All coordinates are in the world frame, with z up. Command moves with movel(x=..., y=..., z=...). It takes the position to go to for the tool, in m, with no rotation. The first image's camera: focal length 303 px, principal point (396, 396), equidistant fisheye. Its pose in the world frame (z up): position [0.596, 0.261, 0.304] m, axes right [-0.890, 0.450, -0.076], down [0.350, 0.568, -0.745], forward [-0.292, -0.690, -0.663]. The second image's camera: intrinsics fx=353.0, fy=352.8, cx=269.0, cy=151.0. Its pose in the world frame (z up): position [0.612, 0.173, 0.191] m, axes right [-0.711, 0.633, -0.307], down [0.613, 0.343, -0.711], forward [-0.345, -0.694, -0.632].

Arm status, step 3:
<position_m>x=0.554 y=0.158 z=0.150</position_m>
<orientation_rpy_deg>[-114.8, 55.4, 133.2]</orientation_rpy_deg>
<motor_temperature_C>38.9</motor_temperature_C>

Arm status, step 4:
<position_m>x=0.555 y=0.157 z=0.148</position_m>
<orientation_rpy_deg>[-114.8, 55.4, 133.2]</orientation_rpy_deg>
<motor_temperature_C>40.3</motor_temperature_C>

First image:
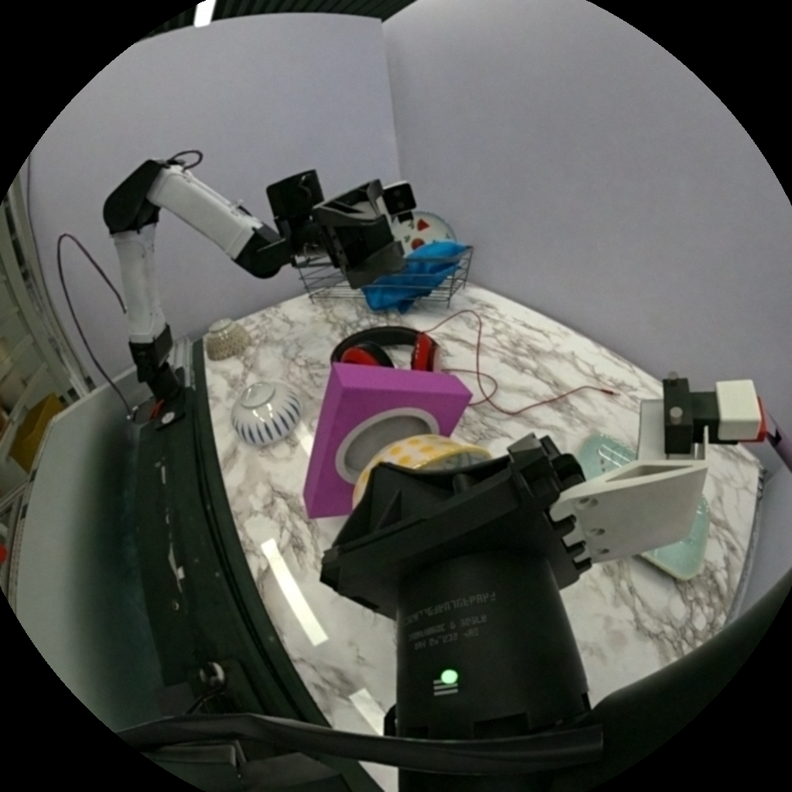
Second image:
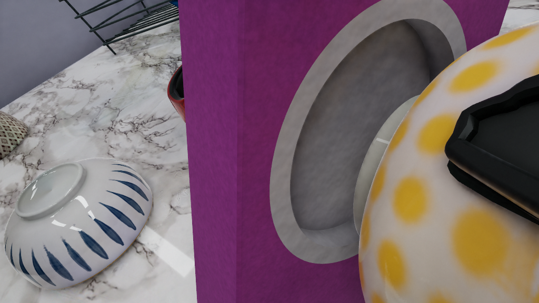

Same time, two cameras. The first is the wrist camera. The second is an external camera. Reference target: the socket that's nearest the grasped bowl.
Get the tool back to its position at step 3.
movel(x=0.554, y=0.158, z=0.150)

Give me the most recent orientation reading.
[-114.8, 55.4, 133.2]
